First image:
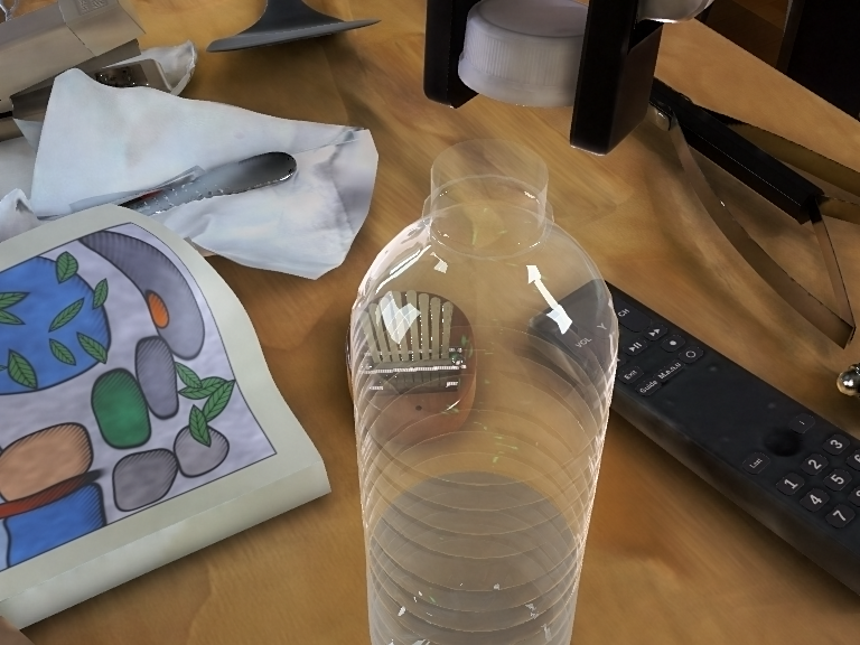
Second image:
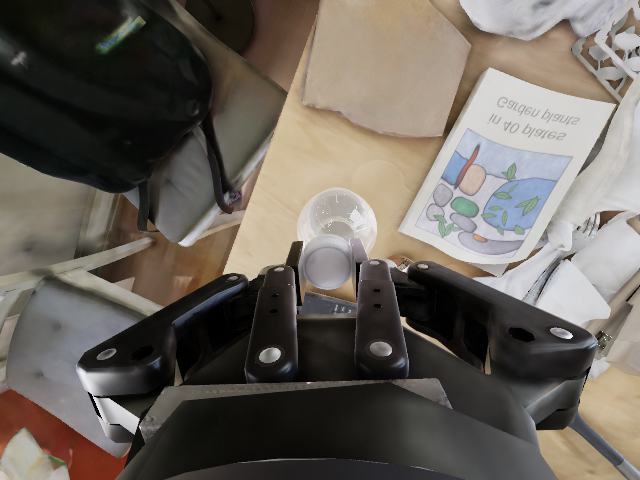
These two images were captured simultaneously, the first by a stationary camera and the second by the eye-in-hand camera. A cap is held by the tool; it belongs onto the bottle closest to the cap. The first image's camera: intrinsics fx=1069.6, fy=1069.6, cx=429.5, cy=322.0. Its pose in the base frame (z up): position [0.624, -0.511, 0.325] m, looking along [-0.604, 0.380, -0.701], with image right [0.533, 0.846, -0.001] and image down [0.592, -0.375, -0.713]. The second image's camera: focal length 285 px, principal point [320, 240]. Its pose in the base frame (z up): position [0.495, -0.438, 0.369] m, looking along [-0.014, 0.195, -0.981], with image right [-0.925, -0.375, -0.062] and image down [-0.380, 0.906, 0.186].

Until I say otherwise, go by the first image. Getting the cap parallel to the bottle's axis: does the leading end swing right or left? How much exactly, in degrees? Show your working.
Leading end at [532, 77]
10 mm back along its center line: [538, 26]
If it were straight, that would be at [535, 30]
The difference has a component of 2.9 px right
At about 5.46 px/mm, that's 2.9 / 5.46 = 0.5 mm
Its back end leans asin(0.5 / 10) = 3° that way, so its leading end points left
So: 3° right
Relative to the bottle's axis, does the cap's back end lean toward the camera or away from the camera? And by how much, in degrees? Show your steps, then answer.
Leading end at [532, 77]
10 mm back along its center line: [538, 26]
If it were straight, that would be at [535, 30]
The difference has a component of 4.8 px away from the camera
At about 2.74 px/mm, that's 4.8 / 2.74 = 1.8 mm
Its back end leans asin(1.8 / 10) = 10° that way, so its leading end points toward the camera
So: 10° away
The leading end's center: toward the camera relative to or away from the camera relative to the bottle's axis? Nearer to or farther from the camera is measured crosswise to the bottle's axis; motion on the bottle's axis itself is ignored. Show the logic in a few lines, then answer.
Leading end at [532, 77], bottle at [487, 210]
Gap along the axis ≈ 30.0 mm
Pushed straight on, it lands at [522, 203]
Its miss has a component of 9.5 px away from the camera
Scale that way ≈ 2.99 px/mm
Offset = 9.5 / 2.99 = 3.2 mm
So: away
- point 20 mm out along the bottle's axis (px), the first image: [491, 129]
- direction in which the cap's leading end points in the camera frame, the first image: [-0.07, 0.82, 0.57]
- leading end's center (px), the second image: [327, 257]
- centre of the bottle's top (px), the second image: [336, 237]
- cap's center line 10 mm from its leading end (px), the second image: [328, 265]
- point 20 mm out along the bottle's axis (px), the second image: [336, 243]
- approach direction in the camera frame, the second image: [0.06, -0.19, 0.98]
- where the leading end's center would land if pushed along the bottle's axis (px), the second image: [329, 246]
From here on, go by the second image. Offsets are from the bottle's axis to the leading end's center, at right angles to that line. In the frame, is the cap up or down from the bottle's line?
It's down from the line in the frame.
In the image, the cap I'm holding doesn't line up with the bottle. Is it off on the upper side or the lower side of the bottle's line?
lower
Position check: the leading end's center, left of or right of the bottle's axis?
left
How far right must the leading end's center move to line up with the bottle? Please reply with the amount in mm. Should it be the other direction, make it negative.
4.5
